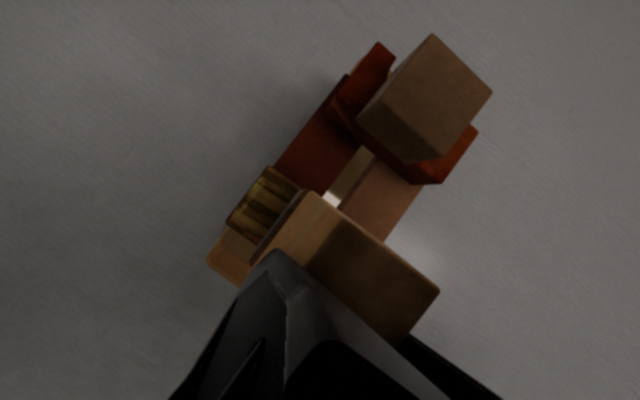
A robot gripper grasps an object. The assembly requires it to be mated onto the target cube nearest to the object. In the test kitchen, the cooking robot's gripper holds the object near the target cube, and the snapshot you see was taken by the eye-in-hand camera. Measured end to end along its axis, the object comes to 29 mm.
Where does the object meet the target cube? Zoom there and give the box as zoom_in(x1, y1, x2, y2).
zoom_in(210, 120, 430, 340)
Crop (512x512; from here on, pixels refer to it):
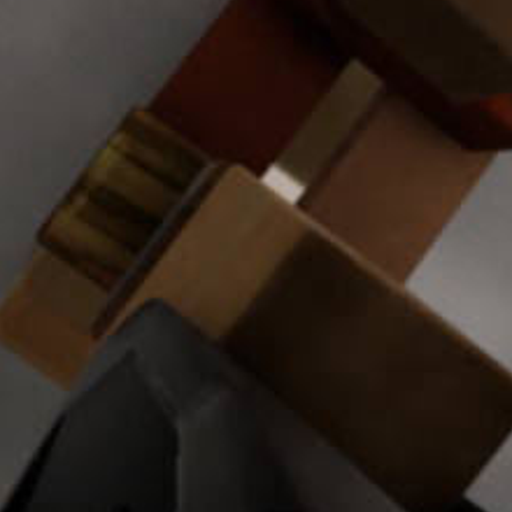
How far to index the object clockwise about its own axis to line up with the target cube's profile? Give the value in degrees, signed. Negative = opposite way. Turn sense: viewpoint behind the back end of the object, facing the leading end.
1
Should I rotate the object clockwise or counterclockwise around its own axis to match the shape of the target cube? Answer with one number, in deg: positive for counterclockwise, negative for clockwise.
-1
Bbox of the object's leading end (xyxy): [85, 159, 405, 463]
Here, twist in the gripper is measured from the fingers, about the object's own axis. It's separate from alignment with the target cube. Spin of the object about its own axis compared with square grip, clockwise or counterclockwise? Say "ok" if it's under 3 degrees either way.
ok
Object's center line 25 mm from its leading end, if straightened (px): (289, 376)
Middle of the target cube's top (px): (242, 309)
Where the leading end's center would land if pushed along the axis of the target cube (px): (247, 310)
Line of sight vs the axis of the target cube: 12 degrees
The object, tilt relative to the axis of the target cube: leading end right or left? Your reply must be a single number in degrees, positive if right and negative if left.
-6
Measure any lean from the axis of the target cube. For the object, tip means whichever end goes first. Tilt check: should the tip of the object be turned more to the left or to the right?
right
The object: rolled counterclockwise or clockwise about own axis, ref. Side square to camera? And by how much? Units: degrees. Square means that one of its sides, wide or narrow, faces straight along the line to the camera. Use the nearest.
Counterclockwise, 24 degrees
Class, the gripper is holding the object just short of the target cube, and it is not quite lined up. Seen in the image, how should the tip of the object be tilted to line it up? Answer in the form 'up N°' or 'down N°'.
down 12°
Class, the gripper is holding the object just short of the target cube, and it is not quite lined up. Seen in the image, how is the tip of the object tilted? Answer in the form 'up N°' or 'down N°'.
up 12°
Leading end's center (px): (253, 320)
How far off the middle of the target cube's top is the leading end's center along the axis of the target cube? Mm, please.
Can't tell exactly when looking along the axis: about 2 to 13 mm. A look from the side would help.
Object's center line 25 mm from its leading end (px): (316, 428)
